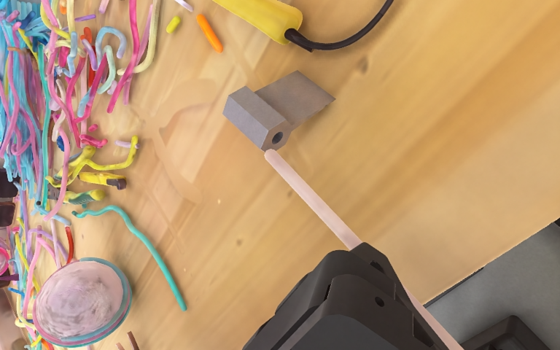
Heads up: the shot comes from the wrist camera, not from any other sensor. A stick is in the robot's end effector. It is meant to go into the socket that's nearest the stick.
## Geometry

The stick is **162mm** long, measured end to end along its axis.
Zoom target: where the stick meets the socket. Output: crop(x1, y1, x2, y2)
crop(220, 110, 320, 210)
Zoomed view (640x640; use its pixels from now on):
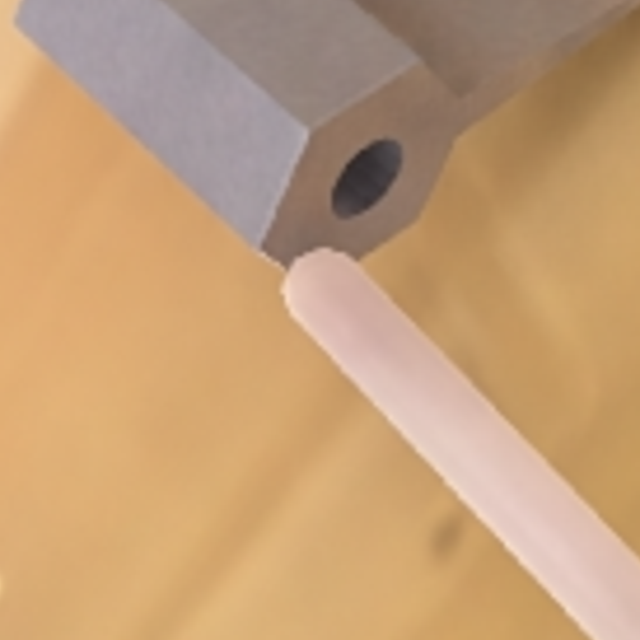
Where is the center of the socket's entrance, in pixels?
(367, 178)
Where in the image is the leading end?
(301, 264)
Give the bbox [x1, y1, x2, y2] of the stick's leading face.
[274, 238, 327, 290]
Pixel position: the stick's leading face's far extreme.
(313, 275)
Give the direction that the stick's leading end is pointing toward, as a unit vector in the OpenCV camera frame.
[-0.62, -0.67, 0.41]
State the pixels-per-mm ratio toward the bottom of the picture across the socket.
10.3
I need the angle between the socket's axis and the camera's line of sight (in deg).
60
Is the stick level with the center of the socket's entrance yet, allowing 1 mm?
no
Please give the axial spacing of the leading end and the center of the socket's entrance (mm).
4.3
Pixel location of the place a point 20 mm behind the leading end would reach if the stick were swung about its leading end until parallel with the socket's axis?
(442, 395)
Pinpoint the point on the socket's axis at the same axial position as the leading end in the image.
(396, 204)
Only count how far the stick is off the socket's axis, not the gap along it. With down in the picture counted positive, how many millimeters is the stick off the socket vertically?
10.4 mm
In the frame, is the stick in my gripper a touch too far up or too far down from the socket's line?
down
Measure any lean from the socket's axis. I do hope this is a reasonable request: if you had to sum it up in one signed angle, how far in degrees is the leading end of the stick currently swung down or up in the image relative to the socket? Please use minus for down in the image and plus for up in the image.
+4°
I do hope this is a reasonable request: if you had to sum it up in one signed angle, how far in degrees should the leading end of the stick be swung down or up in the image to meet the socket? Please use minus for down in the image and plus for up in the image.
-4°
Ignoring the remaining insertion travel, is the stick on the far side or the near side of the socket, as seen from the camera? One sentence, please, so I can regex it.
It is on the near side.
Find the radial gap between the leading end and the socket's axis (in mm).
12.0
